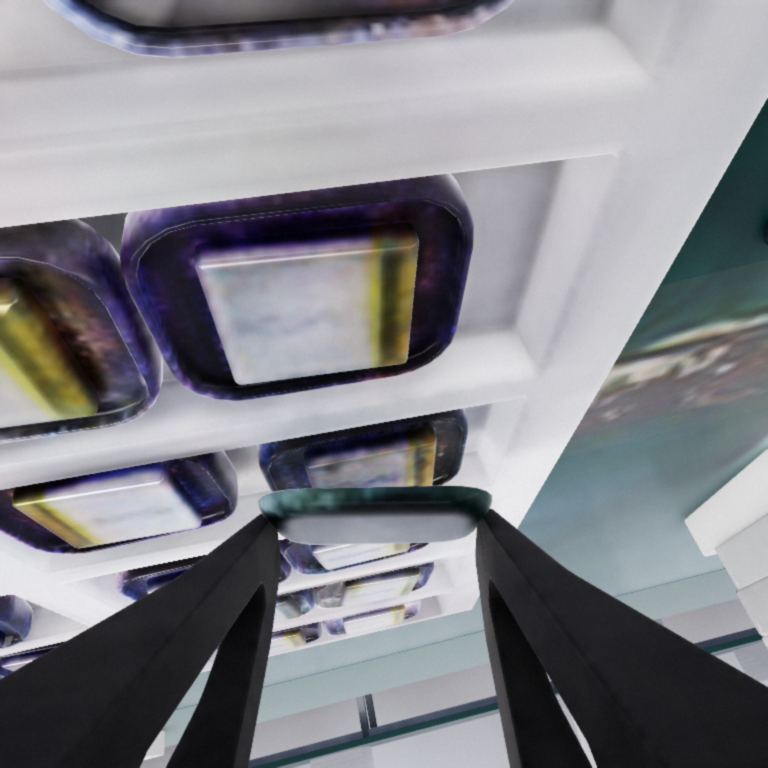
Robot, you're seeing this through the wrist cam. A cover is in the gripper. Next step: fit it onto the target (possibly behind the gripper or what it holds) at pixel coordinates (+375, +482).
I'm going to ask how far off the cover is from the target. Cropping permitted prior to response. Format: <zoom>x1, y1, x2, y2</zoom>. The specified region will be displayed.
<zoom>250, 280, 610, 640</zoom>
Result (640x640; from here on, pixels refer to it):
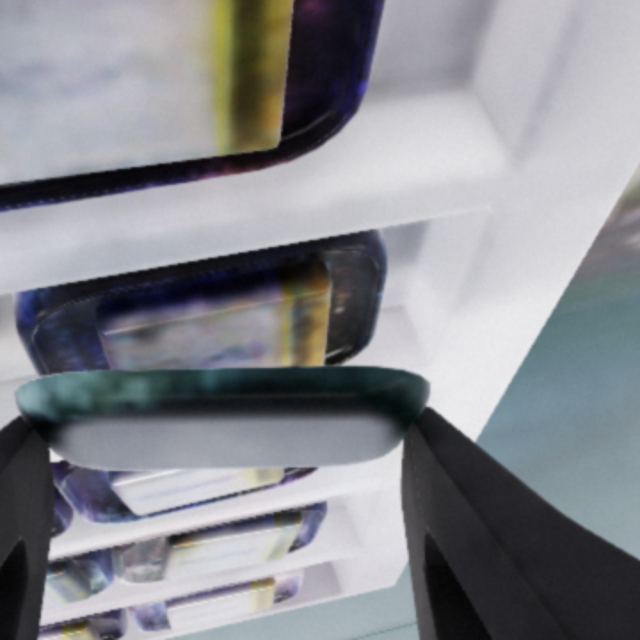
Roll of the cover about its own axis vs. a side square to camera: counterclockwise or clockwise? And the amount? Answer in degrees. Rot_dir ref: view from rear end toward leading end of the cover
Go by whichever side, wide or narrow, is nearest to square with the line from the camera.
Counterclockwise, 1.1°
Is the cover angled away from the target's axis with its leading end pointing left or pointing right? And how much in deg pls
Right, 11.6°
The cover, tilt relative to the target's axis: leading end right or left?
Right
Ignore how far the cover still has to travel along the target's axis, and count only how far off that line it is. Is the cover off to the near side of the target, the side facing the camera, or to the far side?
near
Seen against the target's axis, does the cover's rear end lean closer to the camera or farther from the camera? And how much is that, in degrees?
Farther, 7.7°
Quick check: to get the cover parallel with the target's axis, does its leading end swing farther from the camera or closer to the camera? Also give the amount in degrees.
Farther, 7.7°
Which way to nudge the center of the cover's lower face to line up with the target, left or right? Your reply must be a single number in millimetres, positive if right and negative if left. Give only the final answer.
1.2
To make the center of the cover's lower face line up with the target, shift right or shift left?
Right
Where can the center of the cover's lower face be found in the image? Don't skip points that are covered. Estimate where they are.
(224, 411)
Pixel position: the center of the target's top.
(223, 359)
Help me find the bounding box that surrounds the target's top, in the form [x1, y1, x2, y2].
[97, 288, 336, 420]
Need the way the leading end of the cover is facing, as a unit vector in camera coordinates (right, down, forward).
[-0.02, -0.89, 0.45]
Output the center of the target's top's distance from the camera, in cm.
12.6 cm
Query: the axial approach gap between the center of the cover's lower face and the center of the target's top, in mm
9.4 mm
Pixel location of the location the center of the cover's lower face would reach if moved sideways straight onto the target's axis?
(238, 427)
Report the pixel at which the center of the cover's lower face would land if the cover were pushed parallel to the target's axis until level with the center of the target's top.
(209, 341)
